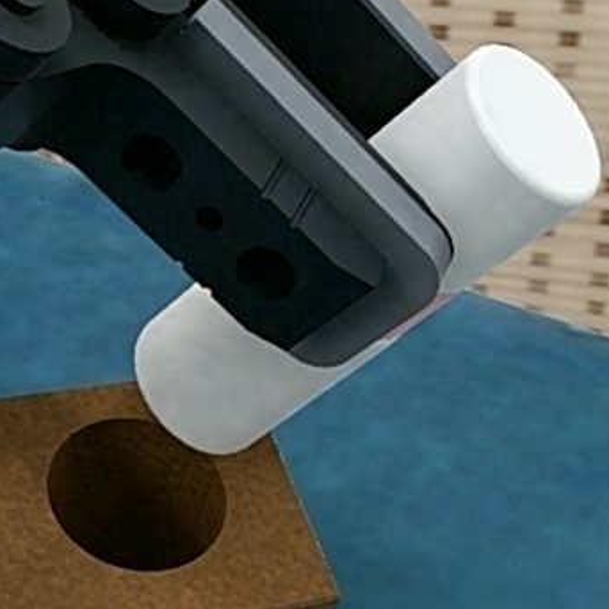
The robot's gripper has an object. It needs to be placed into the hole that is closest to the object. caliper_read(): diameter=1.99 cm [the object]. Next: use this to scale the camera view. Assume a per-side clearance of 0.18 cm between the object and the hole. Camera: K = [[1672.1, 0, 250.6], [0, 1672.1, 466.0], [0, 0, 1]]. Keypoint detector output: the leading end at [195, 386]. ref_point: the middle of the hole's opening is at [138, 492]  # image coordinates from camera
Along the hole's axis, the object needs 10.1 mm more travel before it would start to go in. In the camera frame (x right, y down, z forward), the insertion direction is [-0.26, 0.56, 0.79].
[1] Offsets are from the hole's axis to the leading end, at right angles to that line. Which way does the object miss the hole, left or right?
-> right
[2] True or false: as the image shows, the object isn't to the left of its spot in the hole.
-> True
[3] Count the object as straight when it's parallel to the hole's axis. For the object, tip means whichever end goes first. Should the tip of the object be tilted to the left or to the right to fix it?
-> The tip should be tilted to the right.
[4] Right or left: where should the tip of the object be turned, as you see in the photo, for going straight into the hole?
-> right
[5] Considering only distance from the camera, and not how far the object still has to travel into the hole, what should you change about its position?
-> Move it closer to the camera
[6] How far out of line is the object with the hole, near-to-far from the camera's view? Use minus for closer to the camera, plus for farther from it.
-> +11.4 mm
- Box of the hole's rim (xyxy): [47, 417, 226, 571]
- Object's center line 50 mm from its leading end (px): [471, 173]
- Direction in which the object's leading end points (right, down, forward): [-0.62, 0.43, 0.66]
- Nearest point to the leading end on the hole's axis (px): [154, 447]
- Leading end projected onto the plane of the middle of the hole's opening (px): [177, 432]
